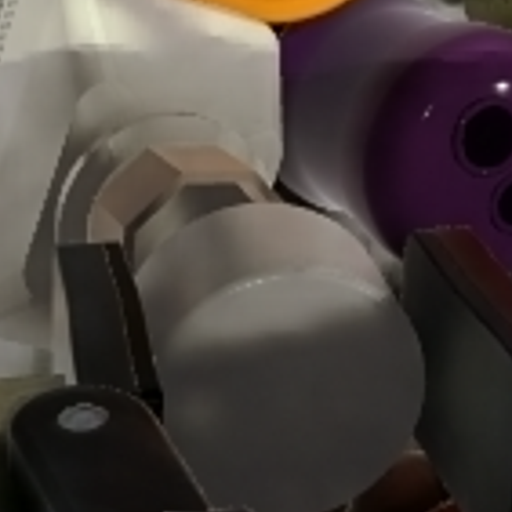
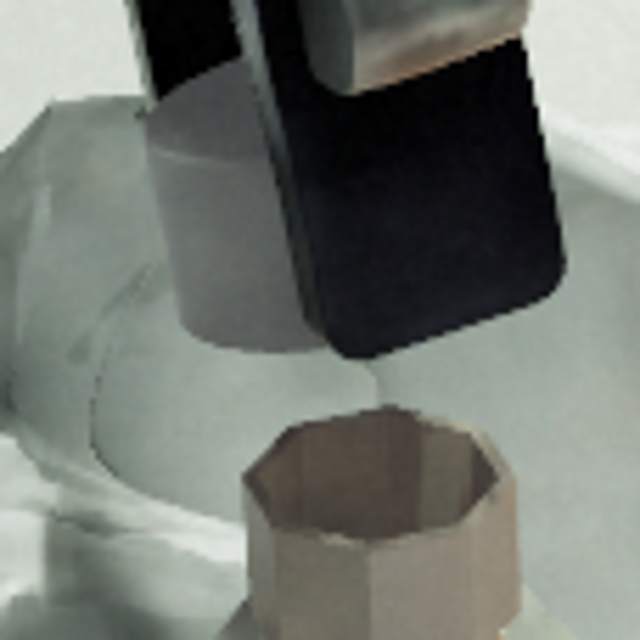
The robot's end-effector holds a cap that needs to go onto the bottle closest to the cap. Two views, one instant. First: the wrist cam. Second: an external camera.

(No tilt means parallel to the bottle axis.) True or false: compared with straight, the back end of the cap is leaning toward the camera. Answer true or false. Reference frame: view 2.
false
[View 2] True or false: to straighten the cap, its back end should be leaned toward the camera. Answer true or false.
true
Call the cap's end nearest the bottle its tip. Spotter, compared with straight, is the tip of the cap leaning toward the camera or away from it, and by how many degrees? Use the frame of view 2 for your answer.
Toward the camera, 8°
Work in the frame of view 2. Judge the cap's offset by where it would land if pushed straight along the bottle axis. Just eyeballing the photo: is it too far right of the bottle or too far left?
It's too far left.
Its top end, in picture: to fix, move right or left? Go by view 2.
right
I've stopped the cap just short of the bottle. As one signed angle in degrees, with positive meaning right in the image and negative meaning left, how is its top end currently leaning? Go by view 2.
-8°
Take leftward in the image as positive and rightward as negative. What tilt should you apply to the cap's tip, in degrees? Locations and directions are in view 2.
8°
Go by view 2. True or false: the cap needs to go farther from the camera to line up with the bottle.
False
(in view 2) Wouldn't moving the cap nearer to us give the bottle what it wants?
Yes
